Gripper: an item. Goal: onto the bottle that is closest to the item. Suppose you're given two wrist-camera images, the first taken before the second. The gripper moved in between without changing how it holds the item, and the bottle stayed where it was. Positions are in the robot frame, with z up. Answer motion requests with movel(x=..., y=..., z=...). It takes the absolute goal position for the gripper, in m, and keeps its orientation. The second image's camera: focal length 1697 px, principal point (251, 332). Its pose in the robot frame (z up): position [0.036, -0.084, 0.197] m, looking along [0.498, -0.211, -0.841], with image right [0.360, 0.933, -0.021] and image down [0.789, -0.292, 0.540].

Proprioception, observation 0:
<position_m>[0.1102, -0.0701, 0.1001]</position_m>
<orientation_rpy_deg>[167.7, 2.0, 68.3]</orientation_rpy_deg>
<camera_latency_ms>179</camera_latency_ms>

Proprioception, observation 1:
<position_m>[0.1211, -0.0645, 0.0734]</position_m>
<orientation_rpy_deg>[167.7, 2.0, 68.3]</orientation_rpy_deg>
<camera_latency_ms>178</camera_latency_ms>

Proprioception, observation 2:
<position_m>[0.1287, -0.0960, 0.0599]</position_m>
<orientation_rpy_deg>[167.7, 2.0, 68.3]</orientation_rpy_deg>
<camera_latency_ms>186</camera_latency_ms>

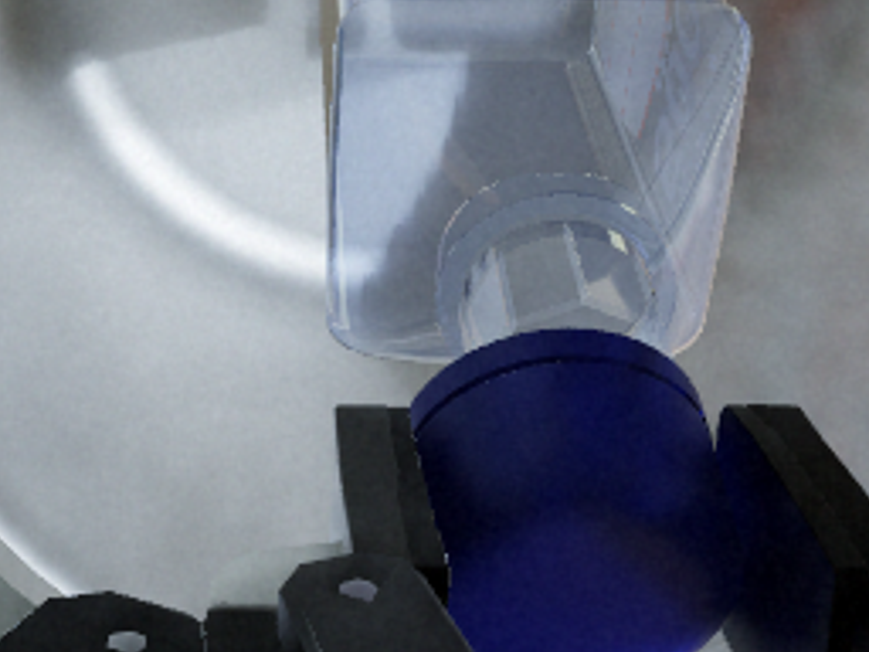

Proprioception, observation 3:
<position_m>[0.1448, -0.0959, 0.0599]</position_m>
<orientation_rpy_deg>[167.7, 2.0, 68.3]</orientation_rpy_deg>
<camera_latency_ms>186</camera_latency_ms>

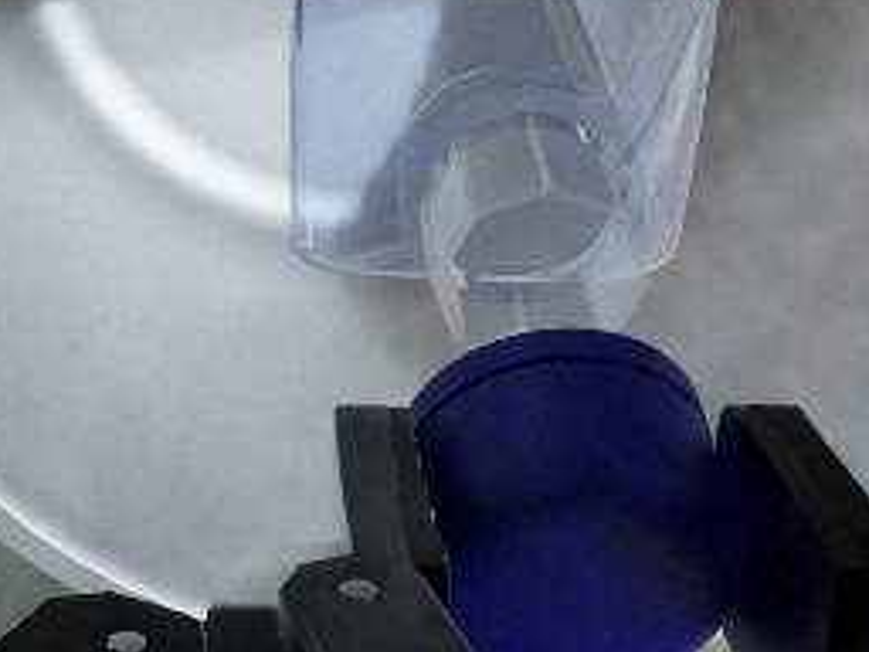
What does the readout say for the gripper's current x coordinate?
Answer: 0.1448
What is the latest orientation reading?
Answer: [167.7, 2.0, 68.3]
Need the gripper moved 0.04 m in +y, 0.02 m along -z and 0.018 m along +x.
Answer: movel(x=0.1628, y=-0.0559, z=0.0399)
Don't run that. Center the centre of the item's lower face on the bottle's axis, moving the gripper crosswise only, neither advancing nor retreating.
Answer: movel(x=0.1456, y=-0.0931, z=0.0599)
